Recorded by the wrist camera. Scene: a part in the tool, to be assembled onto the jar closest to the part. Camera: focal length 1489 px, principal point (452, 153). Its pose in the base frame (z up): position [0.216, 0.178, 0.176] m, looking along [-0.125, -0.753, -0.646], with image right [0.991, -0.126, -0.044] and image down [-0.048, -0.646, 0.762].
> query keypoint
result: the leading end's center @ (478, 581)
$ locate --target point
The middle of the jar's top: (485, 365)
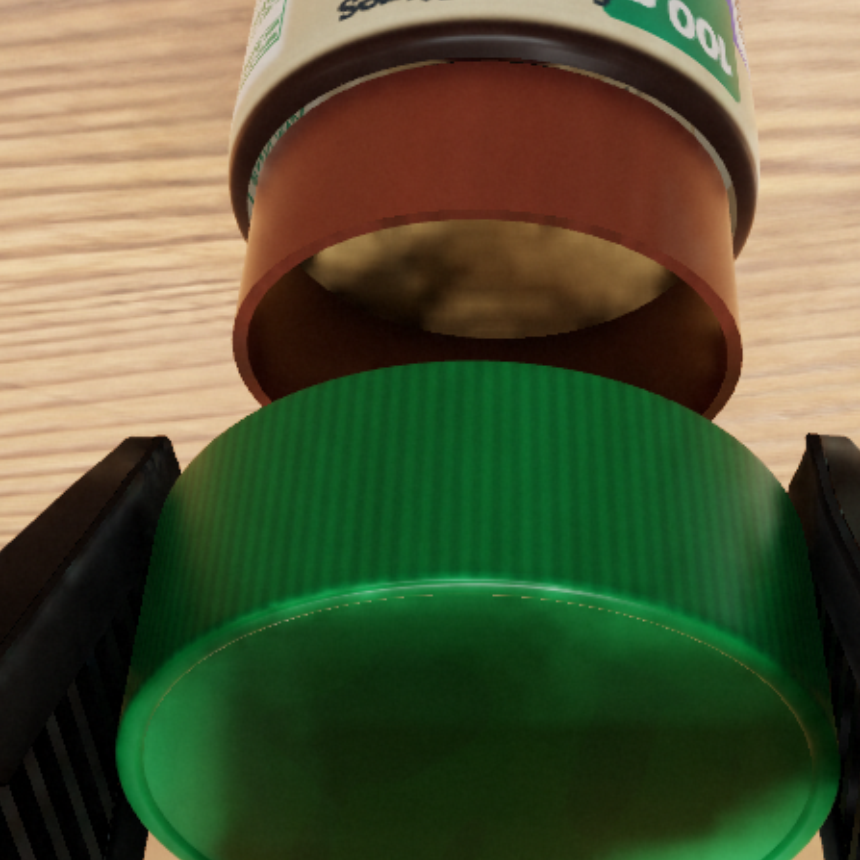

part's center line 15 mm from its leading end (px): (476, 713)
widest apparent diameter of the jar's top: 508 px
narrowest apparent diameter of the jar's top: 273 px
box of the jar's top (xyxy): [231, 211, 738, 484]
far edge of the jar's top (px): (481, 487)
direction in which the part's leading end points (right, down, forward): [0.03, -0.63, 0.77]
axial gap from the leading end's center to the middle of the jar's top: 26 mm
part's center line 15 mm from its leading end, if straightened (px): (473, 725)
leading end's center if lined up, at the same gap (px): (478, 580)
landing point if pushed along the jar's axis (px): (486, 365)
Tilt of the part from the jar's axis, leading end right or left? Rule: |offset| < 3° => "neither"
neither
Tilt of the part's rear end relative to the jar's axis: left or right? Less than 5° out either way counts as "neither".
neither
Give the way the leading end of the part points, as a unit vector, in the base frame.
[-0.04, -0.18, -0.98]
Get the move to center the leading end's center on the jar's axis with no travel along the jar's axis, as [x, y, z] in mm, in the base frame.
[-0.1, 0.0, 0.0]
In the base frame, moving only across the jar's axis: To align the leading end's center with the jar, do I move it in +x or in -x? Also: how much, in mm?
0 mm
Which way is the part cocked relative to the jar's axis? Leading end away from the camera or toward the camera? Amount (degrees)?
away, 10°
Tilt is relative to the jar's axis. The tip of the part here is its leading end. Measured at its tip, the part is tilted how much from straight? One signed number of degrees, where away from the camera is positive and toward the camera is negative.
+10°
